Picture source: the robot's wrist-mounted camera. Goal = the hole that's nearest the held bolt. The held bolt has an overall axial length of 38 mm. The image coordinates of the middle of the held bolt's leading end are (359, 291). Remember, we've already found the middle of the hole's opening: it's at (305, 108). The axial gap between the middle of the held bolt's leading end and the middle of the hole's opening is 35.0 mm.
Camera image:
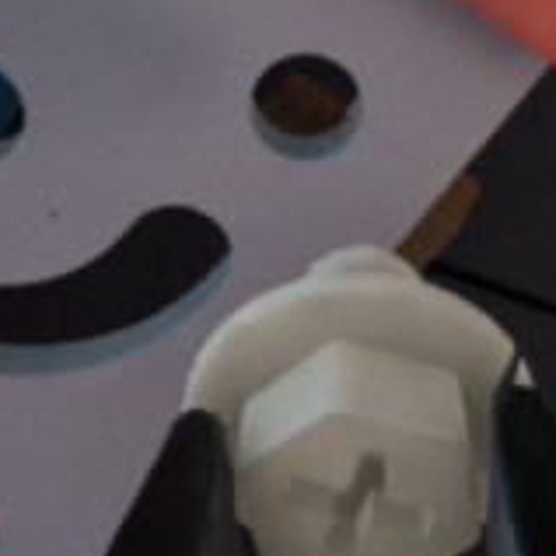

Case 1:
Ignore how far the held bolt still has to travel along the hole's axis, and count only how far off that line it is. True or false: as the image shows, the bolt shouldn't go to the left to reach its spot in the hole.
False
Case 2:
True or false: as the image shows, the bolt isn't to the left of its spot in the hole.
True
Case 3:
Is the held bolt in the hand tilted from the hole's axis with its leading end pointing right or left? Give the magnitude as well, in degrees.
3 degrees right
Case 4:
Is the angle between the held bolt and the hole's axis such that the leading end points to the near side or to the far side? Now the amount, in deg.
1 degree to the near side
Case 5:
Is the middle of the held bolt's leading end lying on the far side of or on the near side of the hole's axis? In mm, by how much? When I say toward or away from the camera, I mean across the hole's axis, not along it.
9.8 mm to the far side
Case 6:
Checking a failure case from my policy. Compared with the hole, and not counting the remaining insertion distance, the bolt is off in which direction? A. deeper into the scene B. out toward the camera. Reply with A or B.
A
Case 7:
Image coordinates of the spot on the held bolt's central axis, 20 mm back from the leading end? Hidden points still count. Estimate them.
(357, 393)
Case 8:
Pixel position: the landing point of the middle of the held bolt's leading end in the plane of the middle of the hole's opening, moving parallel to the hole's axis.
(347, 172)
